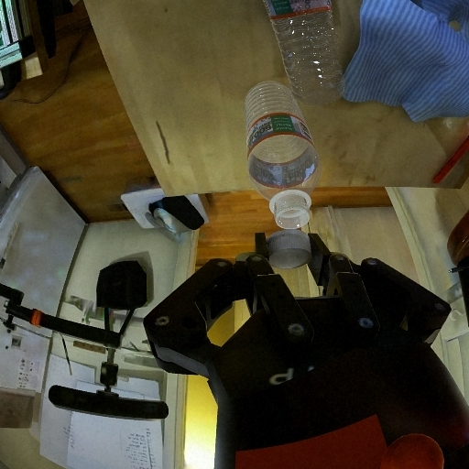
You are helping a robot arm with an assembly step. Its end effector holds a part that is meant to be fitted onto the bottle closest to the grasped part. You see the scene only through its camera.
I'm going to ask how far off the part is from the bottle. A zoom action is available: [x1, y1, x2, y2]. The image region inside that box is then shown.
[240, 170, 340, 270]
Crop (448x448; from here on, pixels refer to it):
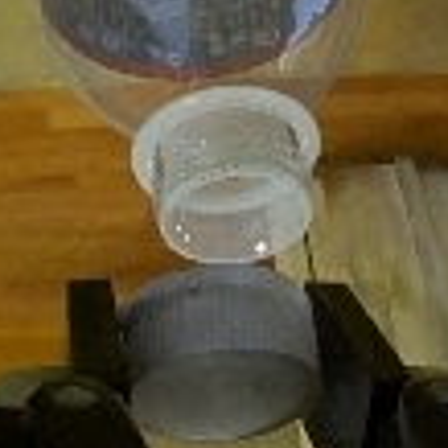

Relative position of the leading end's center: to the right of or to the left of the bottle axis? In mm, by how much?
5.6 mm left

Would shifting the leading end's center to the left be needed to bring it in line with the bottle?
no

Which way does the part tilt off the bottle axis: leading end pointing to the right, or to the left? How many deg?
1° left
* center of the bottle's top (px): [237, 220]
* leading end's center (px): [213, 317]
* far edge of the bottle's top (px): [241, 264]
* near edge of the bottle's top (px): [231, 171]
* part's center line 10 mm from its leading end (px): [219, 374]
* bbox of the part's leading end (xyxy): [115, 260, 310, 367]
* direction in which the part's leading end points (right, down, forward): [0.02, -0.82, 0.56]
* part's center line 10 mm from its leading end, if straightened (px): [219, 374]
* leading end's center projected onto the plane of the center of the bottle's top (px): [203, 233]
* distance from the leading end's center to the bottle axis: 6.0 mm
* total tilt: 1°
